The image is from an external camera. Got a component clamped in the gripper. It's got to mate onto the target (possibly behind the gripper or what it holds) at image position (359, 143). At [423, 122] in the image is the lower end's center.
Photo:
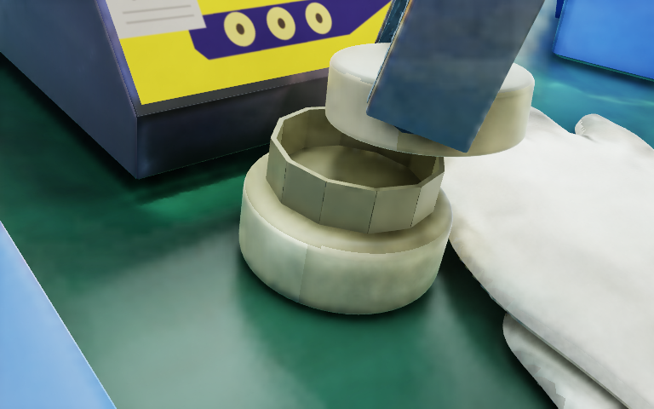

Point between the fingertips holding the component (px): [414, 86]
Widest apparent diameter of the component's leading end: 200 px
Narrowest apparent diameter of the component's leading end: 61 px
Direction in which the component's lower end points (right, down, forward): [-0.07, 0.90, 0.43]
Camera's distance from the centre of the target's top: 17.7 cm
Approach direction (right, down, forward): [-0.15, 0.83, 0.53]
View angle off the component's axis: 72°
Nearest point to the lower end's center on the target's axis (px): [363, 122]
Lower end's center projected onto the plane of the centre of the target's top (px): [418, 142]

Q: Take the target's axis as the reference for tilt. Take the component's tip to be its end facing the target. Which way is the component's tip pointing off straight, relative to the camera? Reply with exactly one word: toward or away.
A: toward

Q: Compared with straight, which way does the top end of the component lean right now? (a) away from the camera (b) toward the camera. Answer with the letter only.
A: a

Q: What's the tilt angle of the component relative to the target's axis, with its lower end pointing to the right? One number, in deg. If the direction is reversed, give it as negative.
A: 6

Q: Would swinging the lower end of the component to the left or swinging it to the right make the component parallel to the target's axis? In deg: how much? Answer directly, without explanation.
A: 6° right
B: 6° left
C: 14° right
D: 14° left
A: B

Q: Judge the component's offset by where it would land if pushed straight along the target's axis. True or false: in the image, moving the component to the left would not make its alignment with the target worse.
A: True

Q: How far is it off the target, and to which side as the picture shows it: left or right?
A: 15.2 mm to the right

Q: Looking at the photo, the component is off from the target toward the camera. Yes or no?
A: No

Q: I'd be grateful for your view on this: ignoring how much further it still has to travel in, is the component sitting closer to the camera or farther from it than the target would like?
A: farther
